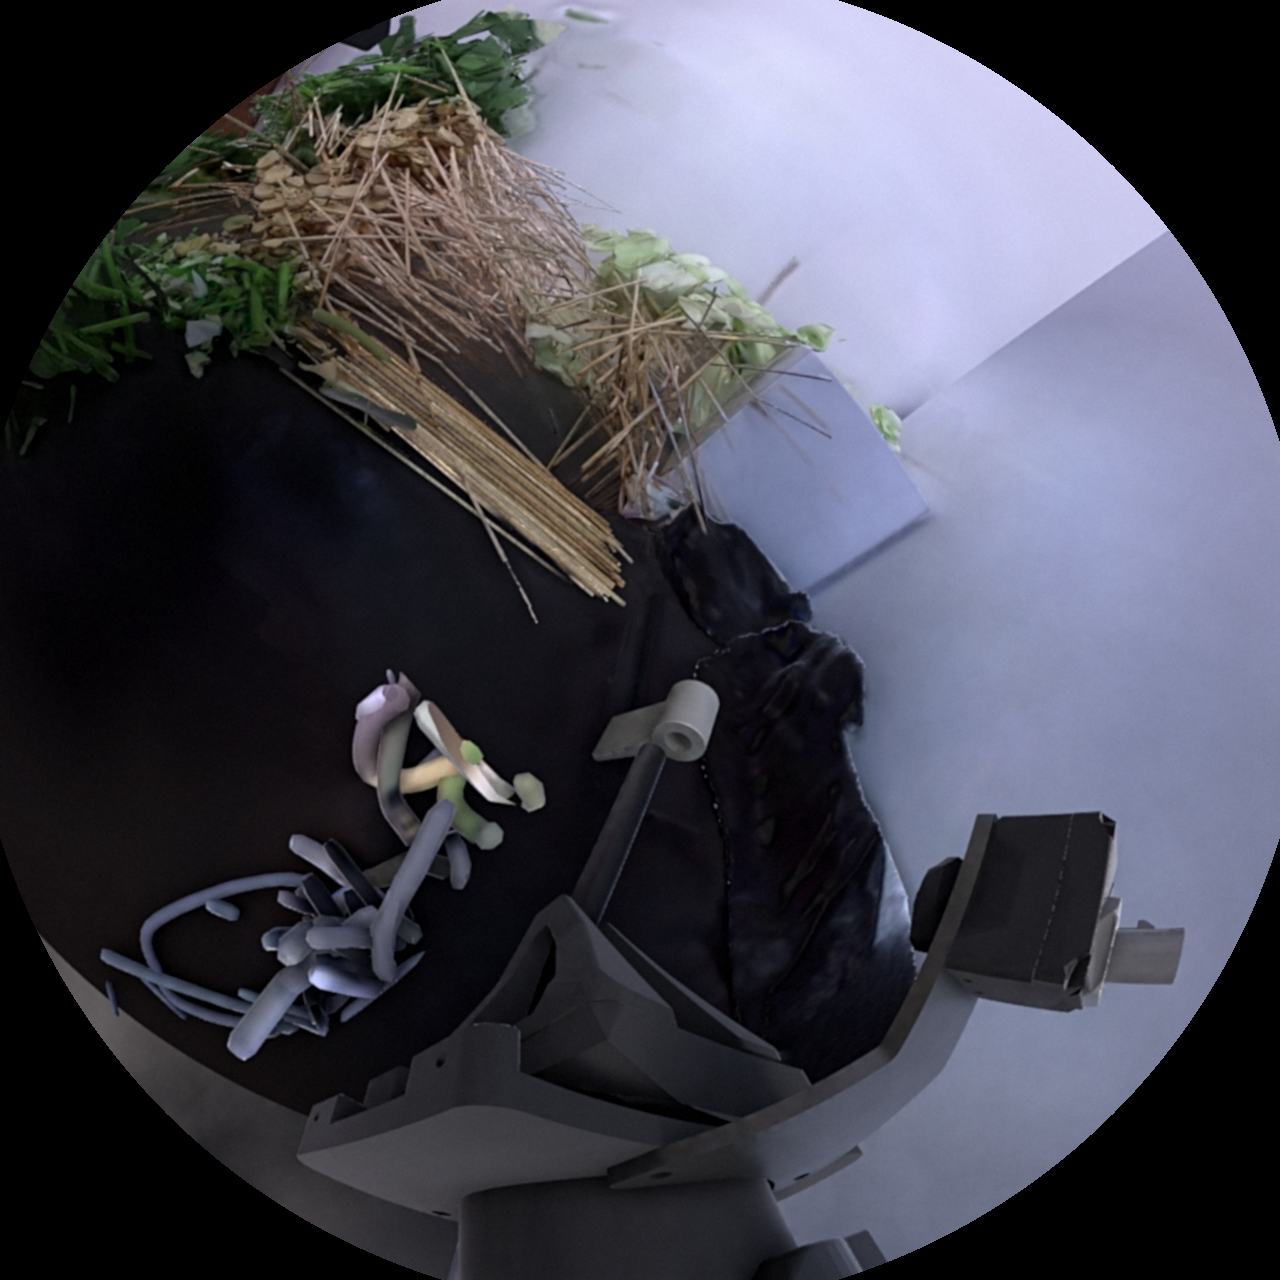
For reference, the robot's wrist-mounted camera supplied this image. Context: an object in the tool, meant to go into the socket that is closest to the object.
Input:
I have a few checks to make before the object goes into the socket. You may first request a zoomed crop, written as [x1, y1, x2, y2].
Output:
[610, 640, 780, 810]
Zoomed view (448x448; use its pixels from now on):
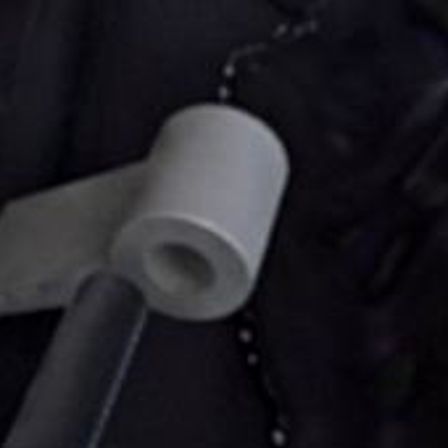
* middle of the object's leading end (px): x=112, y=297
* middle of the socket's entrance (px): x=179, y=269
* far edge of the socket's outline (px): x=170, y=292
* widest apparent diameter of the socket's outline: 74 px
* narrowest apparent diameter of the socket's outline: 49 px
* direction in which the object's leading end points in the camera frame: [0.31, -0.54, 0.78]

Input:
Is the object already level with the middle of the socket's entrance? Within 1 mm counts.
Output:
no
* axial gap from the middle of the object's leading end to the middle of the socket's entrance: 11.5 mm
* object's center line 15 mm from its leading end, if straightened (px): x=84, y=362
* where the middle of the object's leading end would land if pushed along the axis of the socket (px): x=132, y=251

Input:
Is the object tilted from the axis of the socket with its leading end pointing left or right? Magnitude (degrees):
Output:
0°
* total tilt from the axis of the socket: 0°
